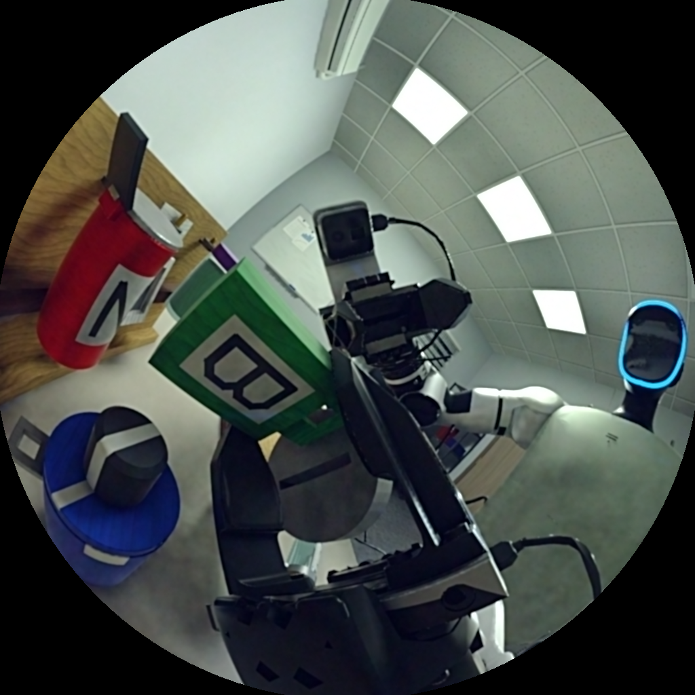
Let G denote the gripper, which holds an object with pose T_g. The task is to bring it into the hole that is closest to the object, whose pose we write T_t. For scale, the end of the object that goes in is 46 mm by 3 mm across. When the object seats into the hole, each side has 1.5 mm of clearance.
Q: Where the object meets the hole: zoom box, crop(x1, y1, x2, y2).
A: crop(30, 100, 460, 530)
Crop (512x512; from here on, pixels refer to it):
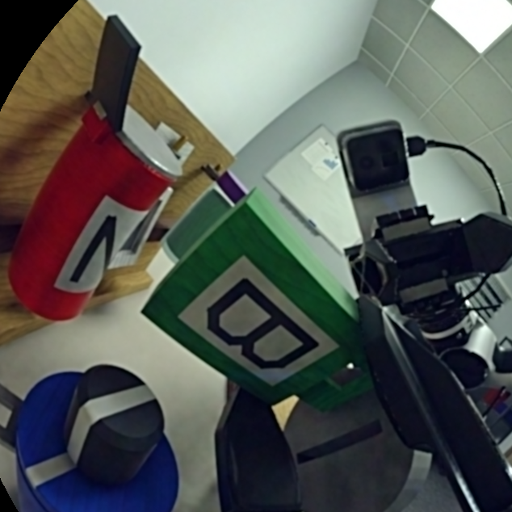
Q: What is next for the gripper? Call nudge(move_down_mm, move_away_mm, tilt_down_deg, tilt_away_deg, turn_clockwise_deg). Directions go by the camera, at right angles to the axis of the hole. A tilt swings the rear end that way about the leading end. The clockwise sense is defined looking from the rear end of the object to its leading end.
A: nudge(27.7, 8.8, 7, -2, 2)
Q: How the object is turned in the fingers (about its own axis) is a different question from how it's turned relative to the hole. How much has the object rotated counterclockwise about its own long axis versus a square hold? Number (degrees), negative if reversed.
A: -2
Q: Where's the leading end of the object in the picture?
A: [364, 389]
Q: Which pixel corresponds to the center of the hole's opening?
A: [335, 444]
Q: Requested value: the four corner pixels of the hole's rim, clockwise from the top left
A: [296, 453], [379, 418], [382, 431], [297, 464]
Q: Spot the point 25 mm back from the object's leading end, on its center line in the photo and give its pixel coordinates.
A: [327, 360]
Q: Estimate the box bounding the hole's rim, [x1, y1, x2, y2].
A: [296, 418, 382, 464]
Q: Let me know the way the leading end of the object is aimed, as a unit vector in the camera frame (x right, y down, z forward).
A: [0.51, 0.63, 0.59]
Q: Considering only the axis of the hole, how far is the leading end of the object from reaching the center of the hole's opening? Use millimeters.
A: 5.6 mm
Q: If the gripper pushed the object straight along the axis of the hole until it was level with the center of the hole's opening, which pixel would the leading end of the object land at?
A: [371, 392]
